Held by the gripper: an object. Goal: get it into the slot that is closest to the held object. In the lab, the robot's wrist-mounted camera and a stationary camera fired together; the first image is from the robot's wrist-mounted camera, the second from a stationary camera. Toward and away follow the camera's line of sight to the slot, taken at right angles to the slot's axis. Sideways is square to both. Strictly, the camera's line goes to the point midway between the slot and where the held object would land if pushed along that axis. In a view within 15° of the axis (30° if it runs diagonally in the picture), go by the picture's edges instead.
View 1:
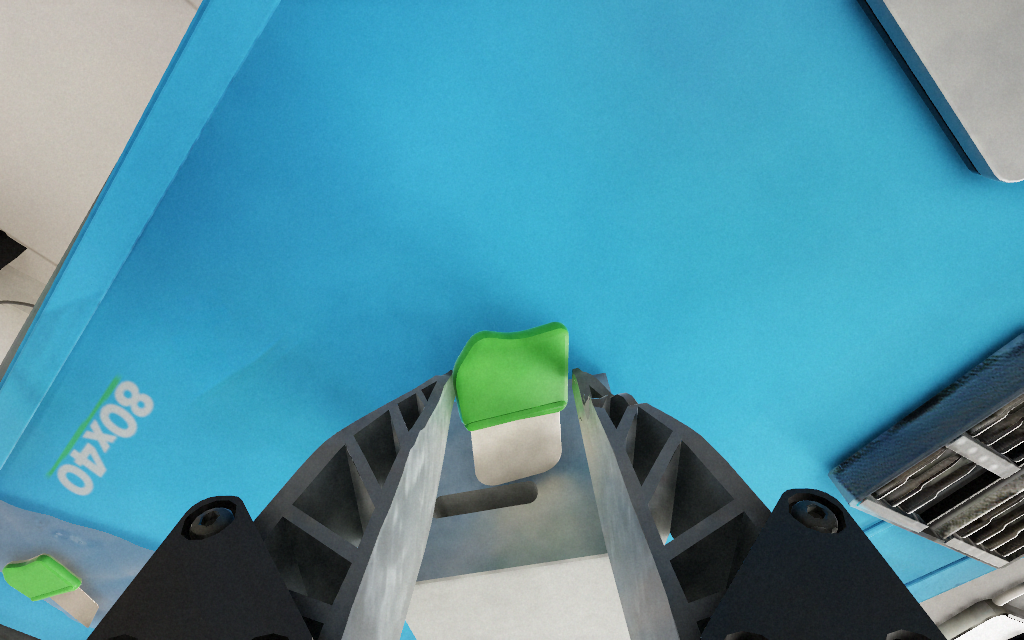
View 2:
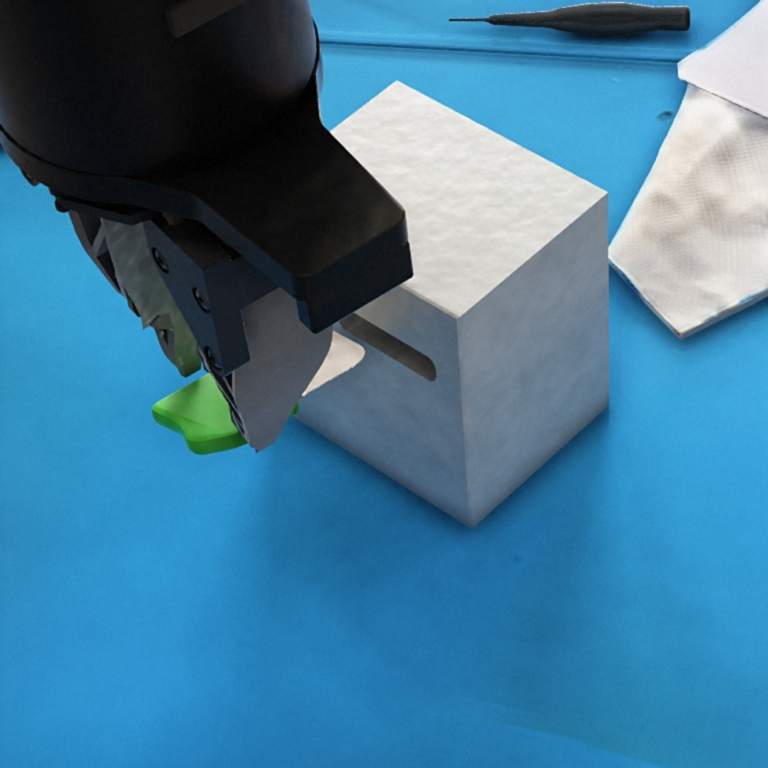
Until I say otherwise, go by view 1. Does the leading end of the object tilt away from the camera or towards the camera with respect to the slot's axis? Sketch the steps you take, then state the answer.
Leading end at (520, 478)
30 mm back along its center line: (513, 392)
If it were straight, that would be at (493, 394)
The difference has a component of 3.3 px towards the camera
At about 2.31 px/mm, that's 3.3 / 2.31 = 1.4 mm
Its rear end leans asin(1.4 / 30) = 3° that way, so its leading end points away from the camera
Answer: away
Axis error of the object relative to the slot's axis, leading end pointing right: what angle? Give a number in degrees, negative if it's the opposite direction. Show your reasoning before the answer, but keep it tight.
Leading end at (520, 478)
30 mm back along its center line: (513, 392)
If it were straight, that would be at (493, 394)
The difference has a component of 19.4 px right
At about 3.95 px/mm, that's 19.4 / 3.95 = 4.9 mm
Its rear end leans asin(4.9 / 30) = 9° that way, so its leading end points left
Answer: -9
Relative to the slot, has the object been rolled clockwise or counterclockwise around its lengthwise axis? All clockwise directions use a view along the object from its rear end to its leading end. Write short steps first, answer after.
Across its leading end, its midline runs from (485, 487) to (554, 469)
Matched to the slot, that would run from (484, 479) to (556, 476)
So it's rolled about 17° counterclockwise
Answer: counterclockwise
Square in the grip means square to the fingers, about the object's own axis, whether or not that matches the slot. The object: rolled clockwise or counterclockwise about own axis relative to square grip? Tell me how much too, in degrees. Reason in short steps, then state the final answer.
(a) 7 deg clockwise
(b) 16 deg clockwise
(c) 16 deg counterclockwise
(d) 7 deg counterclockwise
Across its leading end, its midline runs from (485, 487) to (554, 469)
Square in the fingers, that would run from (484, 480) to (556, 476)
So it's rolled about 16° counterclockwise
Answer: c
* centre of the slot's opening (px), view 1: (483, 499)
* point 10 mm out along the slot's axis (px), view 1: (474, 474)
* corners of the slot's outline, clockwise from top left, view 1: (433, 497), (537, 479), (538, 501), (429, 519)
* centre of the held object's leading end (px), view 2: (344, 337)
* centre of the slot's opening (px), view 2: (386, 343)
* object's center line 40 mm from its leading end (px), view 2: (206, 420)
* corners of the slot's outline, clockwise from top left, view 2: (335, 302), (435, 361), (437, 385), (338, 326)
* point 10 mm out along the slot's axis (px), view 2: (357, 367)
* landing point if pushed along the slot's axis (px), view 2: (351, 331)
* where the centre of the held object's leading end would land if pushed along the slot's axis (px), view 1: (522, 484)
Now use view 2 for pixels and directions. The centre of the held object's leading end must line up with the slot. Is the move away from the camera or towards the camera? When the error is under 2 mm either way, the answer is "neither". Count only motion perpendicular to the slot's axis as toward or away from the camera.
towards
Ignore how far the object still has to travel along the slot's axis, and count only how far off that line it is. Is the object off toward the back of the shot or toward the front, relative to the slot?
Toward the back
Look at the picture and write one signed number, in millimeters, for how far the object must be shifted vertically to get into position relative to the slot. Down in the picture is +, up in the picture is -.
+7.2 mm
